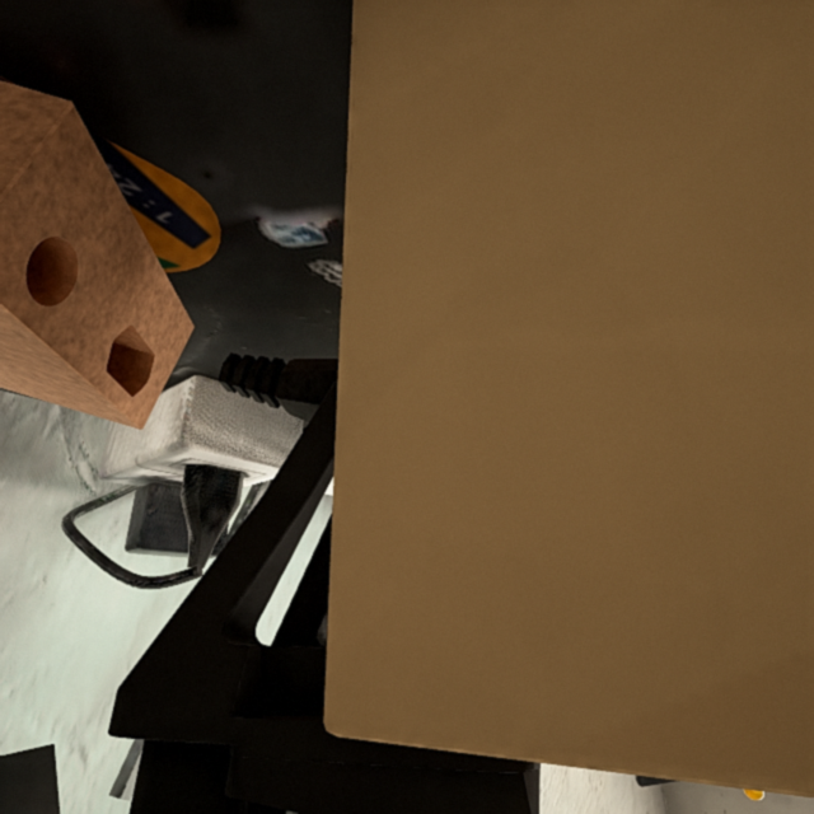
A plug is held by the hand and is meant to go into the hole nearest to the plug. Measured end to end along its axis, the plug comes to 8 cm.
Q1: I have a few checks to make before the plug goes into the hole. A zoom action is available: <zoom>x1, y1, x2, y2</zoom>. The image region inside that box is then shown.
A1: <zoom>110, 150, 450, 490</zoom>
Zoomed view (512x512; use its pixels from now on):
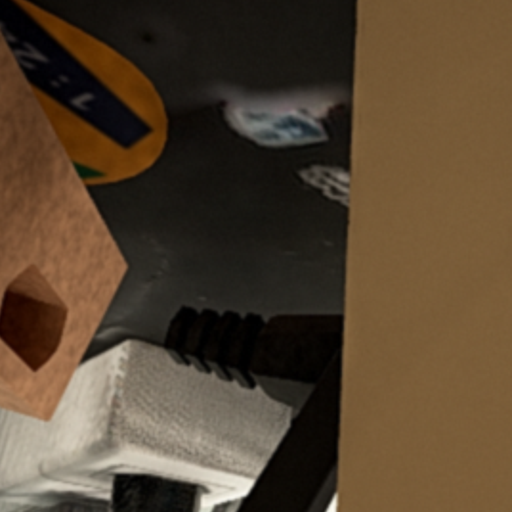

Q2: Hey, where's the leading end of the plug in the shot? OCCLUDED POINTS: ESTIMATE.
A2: [180, 335]

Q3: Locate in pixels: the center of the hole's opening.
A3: [34, 320]

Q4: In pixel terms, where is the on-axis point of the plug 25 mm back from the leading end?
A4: [302, 363]

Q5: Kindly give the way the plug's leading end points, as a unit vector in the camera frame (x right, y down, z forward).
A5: [-0.96, -0.22, 0.18]

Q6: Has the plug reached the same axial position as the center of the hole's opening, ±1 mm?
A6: No

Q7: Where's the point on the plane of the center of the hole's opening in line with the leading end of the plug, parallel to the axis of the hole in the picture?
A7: [32, 290]

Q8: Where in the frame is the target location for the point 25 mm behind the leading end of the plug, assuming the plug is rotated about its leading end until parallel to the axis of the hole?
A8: [306, 372]

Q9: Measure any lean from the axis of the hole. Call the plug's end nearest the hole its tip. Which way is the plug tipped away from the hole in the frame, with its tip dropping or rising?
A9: dropping

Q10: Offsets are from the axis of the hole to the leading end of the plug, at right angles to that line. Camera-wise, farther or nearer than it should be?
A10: Nearer

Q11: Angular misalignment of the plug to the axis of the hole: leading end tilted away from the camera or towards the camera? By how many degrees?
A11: Away, 10 degrees

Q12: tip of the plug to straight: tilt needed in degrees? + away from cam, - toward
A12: -10°
